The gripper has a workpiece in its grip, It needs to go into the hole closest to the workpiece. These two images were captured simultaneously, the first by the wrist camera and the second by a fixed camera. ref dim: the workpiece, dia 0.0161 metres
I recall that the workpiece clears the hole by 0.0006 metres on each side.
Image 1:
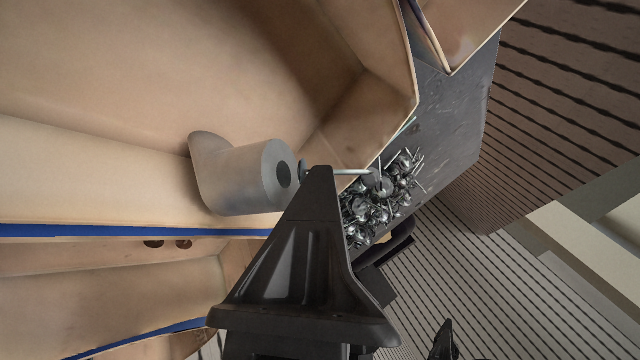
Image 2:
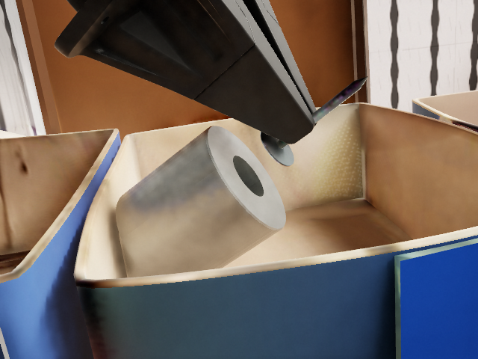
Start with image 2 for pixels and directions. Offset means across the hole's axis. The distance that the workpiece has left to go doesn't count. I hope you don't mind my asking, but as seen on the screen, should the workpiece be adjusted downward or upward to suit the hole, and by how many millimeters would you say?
Downward, 2.3 mm
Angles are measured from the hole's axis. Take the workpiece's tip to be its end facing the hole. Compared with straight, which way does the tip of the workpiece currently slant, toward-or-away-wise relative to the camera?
Away from the camera
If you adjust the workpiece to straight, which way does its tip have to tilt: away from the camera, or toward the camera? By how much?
Toward the camera, 12 degrees
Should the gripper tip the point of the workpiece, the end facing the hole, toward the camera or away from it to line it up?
Toward the camera
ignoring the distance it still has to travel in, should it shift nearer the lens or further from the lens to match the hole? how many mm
nearer the lens, 2.8 mm
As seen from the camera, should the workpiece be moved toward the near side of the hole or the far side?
near
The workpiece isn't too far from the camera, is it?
Yes, it is.
